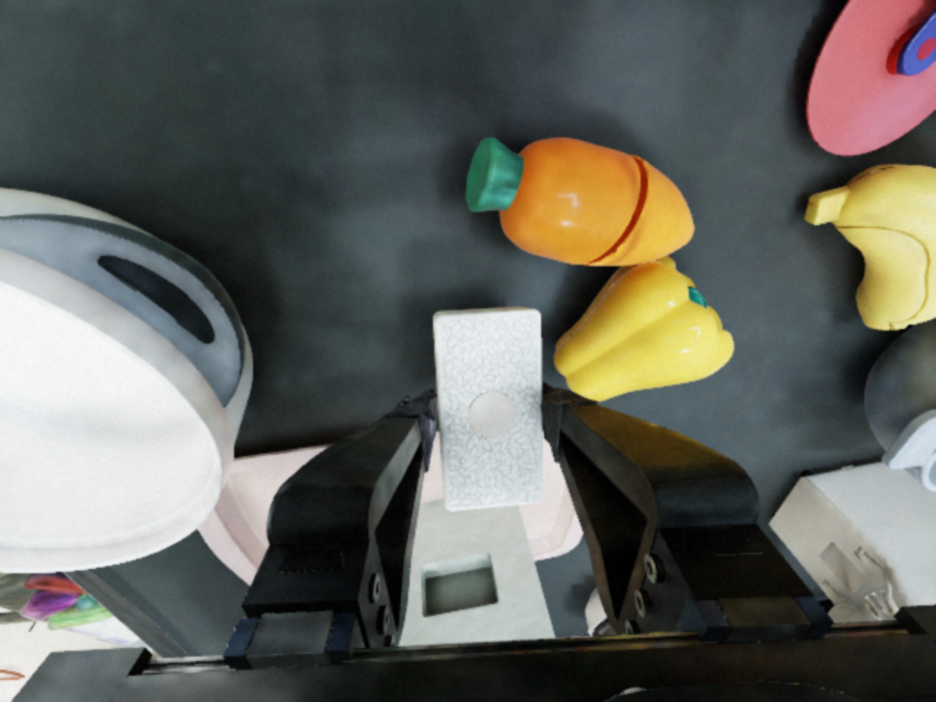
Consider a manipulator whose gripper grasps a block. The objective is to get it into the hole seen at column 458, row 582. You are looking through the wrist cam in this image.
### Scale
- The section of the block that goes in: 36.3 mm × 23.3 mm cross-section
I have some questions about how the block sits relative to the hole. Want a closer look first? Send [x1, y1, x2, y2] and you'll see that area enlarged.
[270, 250, 710, 690]
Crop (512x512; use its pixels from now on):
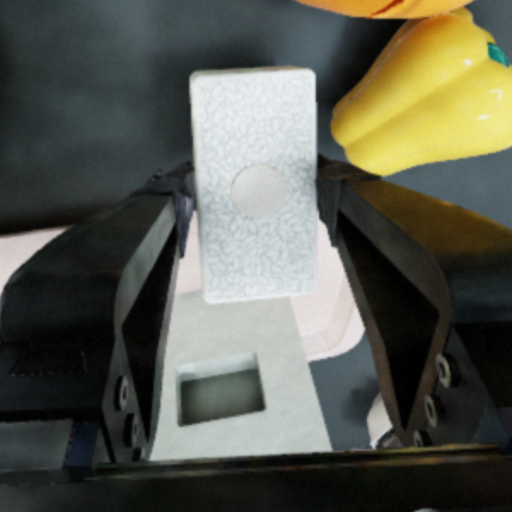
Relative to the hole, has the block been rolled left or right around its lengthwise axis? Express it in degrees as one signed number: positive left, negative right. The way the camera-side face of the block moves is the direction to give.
0
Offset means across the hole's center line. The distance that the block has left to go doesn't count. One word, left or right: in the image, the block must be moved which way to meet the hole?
left
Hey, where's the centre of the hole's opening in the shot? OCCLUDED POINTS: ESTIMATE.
(219, 387)
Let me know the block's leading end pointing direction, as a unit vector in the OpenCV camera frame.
[0.05, 0.99, 0.16]
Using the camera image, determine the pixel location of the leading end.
(256, 281)
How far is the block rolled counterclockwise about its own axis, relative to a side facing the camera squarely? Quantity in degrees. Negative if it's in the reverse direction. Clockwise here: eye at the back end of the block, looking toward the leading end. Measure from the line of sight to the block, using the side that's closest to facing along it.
9
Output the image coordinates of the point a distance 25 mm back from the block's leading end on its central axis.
(253, 211)
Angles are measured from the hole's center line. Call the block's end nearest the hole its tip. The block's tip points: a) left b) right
a
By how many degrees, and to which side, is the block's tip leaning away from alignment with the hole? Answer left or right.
4 degrees, left
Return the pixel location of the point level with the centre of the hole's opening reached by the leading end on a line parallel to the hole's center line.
(262, 379)
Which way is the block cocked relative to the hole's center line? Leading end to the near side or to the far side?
near side
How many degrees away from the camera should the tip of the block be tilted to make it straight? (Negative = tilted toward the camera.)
26°
